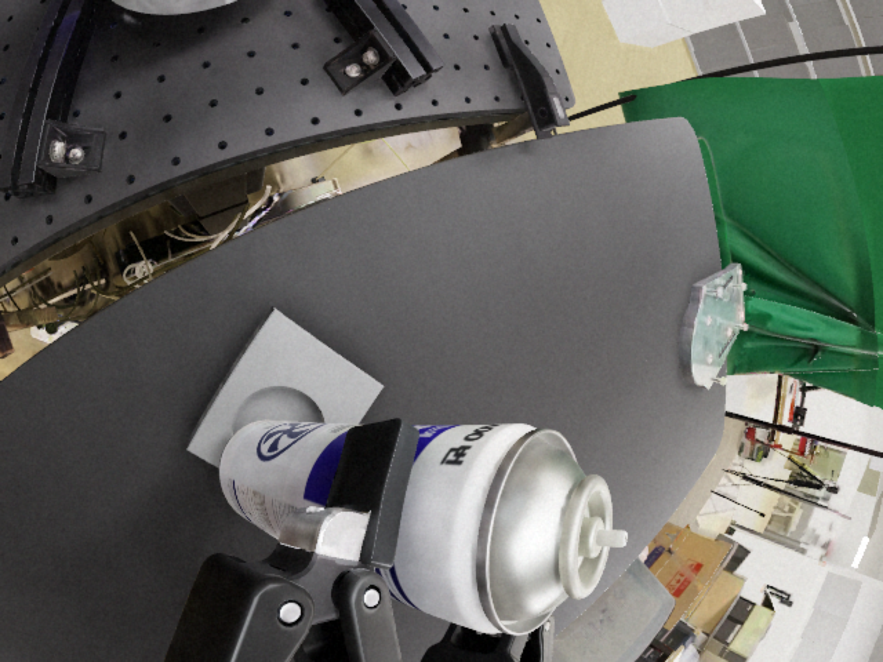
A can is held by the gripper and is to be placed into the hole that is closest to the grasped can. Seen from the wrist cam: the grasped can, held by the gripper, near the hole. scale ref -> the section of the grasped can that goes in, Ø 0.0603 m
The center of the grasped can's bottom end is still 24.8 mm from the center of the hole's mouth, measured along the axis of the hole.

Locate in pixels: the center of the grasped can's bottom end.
[265, 471]
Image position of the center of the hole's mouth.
[279, 433]
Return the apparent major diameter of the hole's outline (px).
95 px
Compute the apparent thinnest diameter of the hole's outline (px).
90 px
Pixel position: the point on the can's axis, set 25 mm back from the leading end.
[284, 477]
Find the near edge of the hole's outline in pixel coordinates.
[271, 386]
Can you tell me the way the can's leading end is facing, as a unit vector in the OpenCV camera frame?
[-0.76, 0.16, 0.62]
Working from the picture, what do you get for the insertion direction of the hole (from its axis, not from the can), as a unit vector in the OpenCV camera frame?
[-0.48, -0.13, 0.87]
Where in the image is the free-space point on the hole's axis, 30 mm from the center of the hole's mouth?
[284, 452]
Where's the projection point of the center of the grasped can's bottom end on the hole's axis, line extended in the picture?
[283, 449]
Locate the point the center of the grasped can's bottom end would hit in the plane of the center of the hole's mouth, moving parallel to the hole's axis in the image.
[262, 453]
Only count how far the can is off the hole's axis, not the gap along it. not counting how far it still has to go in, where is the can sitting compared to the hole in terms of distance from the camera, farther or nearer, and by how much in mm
farther, 12 mm
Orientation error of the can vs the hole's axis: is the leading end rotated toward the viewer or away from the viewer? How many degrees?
Away, 15°
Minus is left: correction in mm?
13 mm
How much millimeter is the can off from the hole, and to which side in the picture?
13 mm to the left
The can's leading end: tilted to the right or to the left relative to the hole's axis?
Left
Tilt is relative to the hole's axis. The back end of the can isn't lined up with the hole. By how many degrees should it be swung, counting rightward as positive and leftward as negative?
-23°
